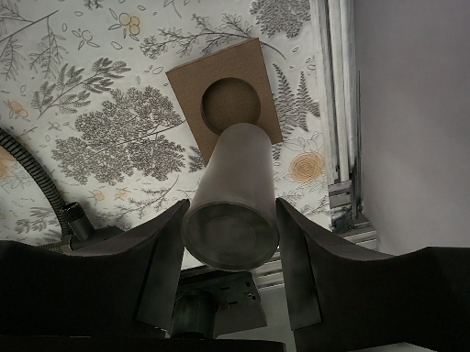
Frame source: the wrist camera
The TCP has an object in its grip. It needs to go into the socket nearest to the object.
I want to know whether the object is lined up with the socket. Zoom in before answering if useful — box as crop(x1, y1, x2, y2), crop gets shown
crop(160, 60, 410, 310)
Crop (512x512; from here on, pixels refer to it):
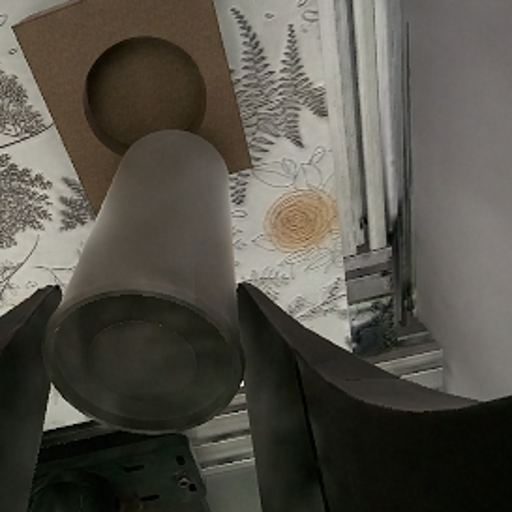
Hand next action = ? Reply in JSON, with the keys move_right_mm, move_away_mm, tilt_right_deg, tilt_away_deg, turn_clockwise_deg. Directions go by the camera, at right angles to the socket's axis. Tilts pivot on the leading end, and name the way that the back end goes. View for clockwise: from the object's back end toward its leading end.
{"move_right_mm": -7.7, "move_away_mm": -35.1, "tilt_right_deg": 8, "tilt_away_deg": 1, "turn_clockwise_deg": 0}
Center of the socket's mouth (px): x=145, y=102
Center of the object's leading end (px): x=172, y=182
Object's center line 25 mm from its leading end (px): x=168, y=207
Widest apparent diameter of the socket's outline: 125 px
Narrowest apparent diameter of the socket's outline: 124 px
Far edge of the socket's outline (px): x=152, y=160
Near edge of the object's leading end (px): x=166, y=129
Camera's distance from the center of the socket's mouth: 21.5 cm
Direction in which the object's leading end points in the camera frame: [0.10, -0.51, 0.85]
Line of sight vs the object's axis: 25°
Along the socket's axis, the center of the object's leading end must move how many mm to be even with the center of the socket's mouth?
Hard to tell from this far: about 0 to 16 mm. A closer look would settle it.
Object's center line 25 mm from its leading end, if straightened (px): x=176, y=207
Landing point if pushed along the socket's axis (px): x=171, y=175
